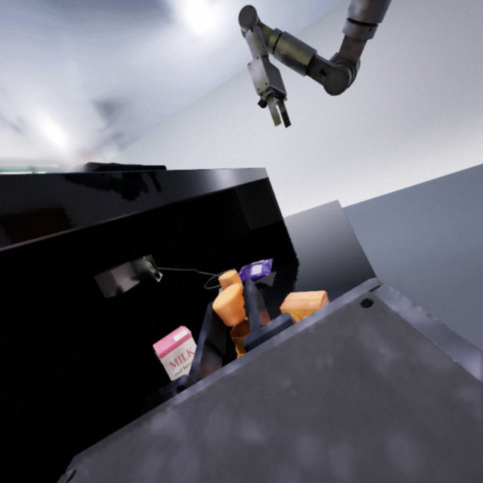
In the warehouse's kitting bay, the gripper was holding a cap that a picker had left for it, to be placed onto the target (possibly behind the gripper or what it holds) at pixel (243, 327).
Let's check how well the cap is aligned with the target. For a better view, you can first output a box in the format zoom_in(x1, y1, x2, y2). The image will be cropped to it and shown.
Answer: zoom_in(180, 270, 280, 370)
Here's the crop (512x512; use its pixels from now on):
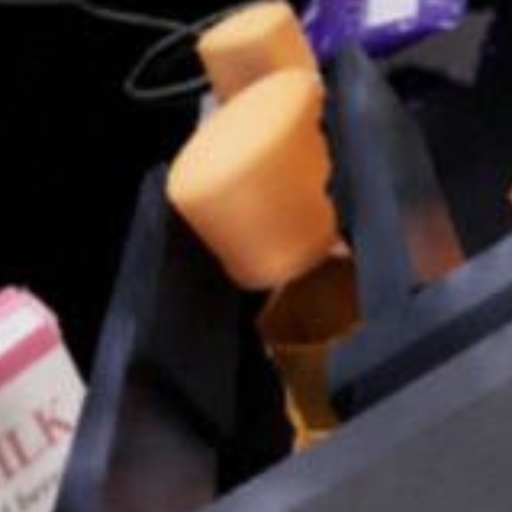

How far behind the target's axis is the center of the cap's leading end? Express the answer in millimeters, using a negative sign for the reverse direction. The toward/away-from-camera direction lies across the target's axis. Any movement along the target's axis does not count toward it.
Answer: 2.7

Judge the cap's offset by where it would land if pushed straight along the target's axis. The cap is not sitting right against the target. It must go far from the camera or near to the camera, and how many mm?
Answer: Near to the camera, by 2.7 mm.
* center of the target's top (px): (325, 297)
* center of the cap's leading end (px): (307, 214)
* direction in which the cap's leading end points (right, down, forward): [0.60, 0.78, 0.19]
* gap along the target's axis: 13.3 mm
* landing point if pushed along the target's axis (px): (337, 282)
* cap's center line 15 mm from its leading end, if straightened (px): (273, 134)
